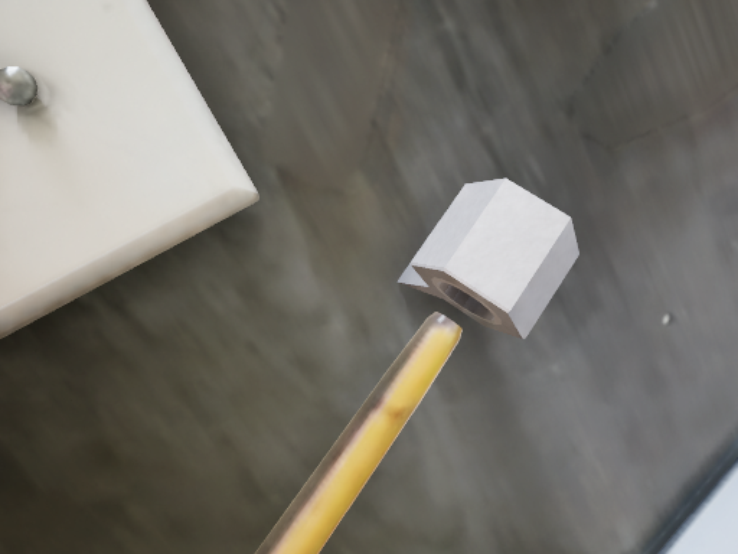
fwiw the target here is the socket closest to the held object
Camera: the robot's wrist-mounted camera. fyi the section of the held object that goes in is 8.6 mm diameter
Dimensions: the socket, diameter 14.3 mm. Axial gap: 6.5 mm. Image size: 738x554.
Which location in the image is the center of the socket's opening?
(465, 301)
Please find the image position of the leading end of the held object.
(449, 320)
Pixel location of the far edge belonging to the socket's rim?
(461, 306)
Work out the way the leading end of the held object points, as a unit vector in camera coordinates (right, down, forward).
[0.58, -0.81, 0.10]
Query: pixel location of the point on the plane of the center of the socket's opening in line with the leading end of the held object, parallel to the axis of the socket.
(466, 294)
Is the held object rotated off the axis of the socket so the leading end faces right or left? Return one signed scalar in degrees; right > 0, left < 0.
+1
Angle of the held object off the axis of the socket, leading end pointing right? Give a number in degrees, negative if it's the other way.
+1
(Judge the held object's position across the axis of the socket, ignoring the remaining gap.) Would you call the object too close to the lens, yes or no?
Yes
